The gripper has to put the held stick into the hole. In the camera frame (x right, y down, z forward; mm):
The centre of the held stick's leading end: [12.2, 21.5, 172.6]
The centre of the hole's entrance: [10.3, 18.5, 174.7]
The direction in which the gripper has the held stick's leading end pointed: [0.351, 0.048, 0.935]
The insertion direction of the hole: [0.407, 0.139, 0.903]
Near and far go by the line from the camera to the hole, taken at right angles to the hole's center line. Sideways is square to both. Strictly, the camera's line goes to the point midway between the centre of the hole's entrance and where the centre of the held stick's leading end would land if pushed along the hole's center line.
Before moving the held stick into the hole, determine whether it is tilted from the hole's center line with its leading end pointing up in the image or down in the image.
up

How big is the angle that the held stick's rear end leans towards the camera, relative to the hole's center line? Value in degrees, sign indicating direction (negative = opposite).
4

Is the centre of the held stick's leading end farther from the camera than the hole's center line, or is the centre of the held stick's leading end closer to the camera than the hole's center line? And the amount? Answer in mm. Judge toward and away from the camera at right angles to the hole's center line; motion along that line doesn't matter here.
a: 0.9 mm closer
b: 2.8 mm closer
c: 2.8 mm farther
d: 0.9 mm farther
b

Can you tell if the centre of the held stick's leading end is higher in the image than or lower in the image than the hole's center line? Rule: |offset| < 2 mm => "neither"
lower
